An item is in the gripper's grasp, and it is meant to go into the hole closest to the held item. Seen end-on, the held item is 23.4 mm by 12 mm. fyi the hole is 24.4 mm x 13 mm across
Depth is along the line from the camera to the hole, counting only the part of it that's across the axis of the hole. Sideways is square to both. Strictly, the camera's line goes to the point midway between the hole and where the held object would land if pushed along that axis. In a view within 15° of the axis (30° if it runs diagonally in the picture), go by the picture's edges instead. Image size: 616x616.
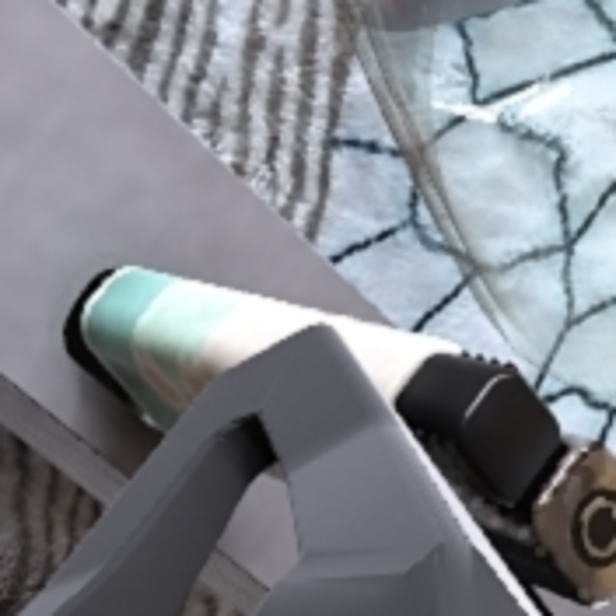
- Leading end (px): [154, 351]
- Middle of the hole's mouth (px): [143, 351]
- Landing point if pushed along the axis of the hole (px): [146, 349]
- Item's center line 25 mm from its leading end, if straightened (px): [268, 390]

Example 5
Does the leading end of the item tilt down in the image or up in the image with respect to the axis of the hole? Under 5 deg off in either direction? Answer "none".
none

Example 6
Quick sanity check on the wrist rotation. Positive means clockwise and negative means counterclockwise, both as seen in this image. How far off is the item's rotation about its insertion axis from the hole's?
9°

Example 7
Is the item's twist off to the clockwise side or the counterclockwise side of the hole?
clockwise

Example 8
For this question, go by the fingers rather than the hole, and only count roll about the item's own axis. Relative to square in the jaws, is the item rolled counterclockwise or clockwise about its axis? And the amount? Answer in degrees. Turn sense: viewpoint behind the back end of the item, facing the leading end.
2 deg counterclockwise

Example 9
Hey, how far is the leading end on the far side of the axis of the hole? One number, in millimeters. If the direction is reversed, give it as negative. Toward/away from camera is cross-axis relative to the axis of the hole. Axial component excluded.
0

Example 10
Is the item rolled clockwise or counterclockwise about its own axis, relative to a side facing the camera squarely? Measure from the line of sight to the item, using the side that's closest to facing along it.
Clockwise

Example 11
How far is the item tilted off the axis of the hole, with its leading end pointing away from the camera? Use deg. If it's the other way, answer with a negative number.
6

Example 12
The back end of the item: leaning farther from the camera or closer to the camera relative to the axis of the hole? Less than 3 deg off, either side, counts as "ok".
Closer
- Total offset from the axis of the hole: 1 mm
